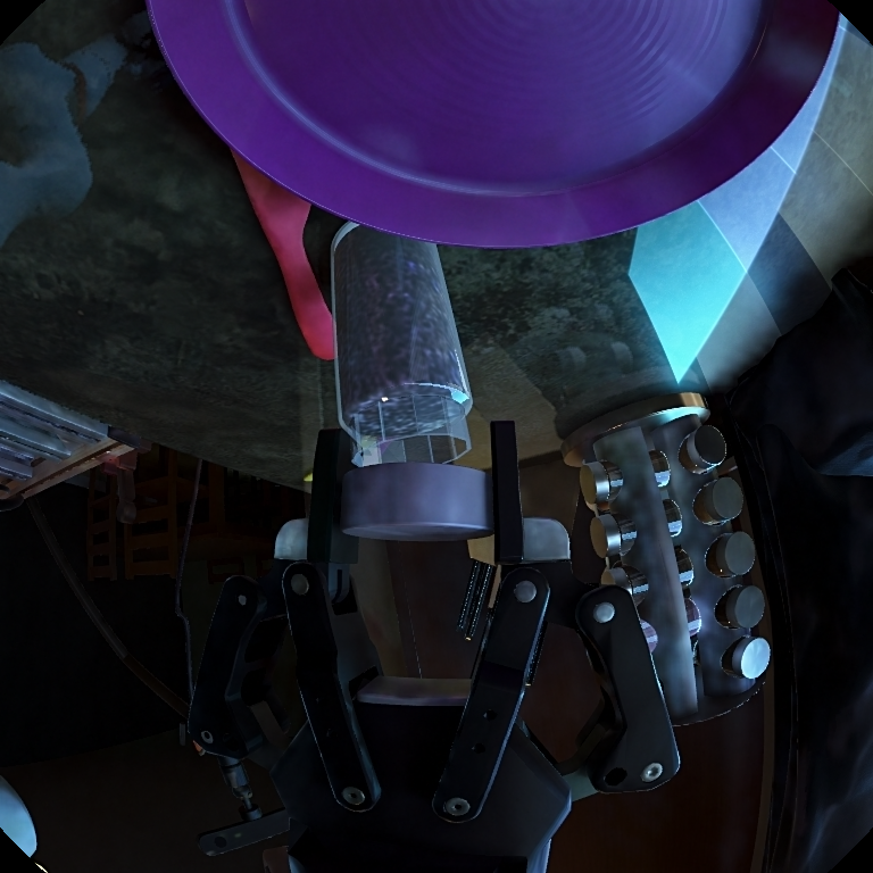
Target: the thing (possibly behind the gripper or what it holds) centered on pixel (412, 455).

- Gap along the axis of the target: 9.6 mm
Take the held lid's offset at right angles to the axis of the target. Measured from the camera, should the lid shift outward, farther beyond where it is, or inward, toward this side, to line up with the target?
Outward
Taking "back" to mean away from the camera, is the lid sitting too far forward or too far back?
too far forward
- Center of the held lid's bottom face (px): (418, 482)
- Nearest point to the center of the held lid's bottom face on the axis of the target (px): (416, 486)
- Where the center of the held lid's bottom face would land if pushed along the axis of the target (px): (413, 450)
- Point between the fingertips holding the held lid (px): (419, 430)
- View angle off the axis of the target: 73°
